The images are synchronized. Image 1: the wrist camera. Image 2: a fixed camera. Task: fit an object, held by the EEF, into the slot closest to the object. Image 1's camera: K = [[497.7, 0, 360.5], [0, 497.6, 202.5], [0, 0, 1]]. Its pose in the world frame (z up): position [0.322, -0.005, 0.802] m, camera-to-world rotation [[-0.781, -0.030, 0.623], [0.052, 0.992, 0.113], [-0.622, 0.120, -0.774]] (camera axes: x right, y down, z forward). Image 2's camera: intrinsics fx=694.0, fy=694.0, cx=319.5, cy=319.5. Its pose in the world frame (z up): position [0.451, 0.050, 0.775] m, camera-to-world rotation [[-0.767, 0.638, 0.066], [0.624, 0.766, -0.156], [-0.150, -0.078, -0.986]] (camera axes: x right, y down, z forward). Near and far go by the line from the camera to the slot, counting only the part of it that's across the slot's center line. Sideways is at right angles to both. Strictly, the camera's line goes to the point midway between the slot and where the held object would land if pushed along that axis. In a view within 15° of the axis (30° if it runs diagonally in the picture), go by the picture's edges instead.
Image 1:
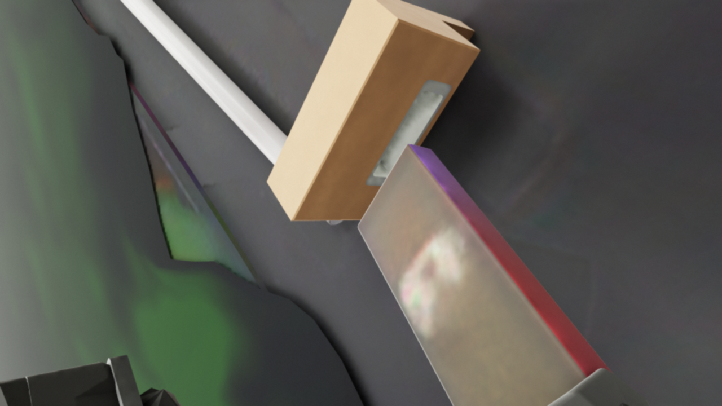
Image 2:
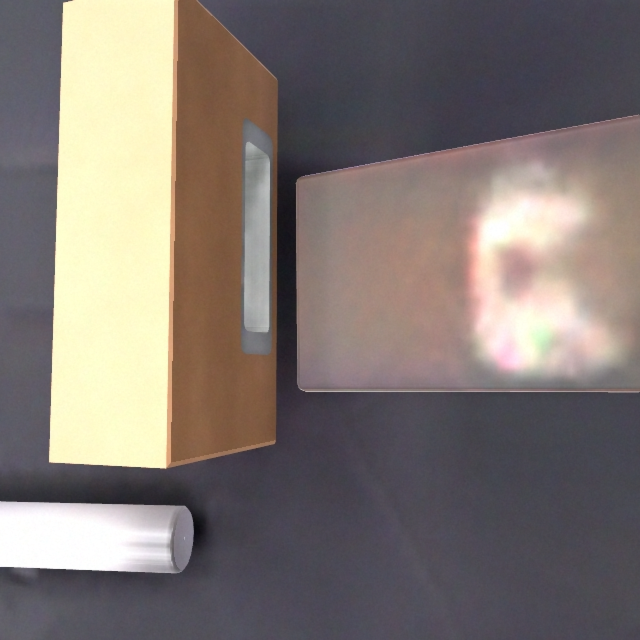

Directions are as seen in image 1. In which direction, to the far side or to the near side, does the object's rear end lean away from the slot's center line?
near side

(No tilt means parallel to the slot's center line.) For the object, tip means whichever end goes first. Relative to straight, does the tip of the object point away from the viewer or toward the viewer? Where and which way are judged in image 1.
away

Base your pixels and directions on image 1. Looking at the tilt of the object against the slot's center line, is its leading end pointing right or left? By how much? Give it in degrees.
right, 5 degrees

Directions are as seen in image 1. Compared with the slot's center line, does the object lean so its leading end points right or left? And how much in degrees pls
right, 5 degrees

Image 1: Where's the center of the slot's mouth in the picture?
(407, 137)

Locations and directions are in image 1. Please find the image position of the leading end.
(392, 188)

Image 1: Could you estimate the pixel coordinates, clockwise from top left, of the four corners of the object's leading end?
(406, 141), (431, 148), (379, 228), (355, 225)

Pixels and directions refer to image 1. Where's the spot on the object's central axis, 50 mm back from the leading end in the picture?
(441, 263)

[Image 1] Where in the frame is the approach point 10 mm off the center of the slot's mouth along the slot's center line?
(418, 148)

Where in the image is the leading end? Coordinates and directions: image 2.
(309, 285)

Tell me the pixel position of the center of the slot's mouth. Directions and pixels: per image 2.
(257, 239)

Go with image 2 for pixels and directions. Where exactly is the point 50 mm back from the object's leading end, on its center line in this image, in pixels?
(513, 268)

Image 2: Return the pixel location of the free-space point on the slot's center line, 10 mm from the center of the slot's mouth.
(290, 236)

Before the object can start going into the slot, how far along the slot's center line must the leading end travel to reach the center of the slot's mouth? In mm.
22.1 mm

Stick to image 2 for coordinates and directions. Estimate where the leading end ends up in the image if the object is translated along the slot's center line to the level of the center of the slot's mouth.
(229, 289)

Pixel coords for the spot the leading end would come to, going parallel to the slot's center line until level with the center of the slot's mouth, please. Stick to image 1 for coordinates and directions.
(368, 159)
